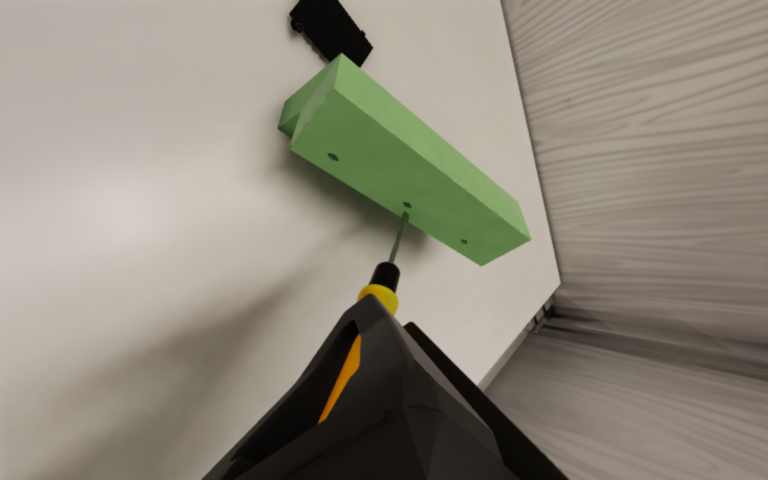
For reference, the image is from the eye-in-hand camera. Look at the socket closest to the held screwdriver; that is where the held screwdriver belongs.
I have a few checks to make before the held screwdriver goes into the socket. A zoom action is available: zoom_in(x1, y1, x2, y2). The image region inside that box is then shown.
zoom_in(360, 180, 460, 280)
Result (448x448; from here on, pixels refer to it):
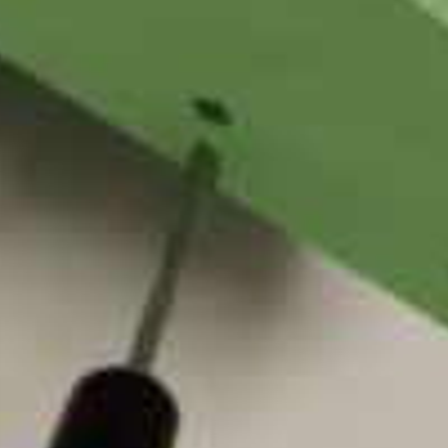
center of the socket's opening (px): [211, 111]
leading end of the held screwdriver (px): [210, 149]
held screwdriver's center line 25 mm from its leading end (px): [171, 267]
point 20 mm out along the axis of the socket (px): [217, 226]
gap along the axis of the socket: 6.6 mm
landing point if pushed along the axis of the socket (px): [208, 113]
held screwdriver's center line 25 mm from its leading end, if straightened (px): [219, 302]
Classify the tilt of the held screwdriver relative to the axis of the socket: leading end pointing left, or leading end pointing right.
right
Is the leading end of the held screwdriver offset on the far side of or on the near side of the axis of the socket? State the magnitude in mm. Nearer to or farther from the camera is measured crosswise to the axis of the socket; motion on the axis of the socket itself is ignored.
far side, 0.2 mm
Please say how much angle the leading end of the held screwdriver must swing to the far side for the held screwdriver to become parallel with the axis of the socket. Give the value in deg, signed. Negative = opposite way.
-13
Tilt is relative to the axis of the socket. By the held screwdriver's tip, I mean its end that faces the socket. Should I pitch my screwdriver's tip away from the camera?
No.
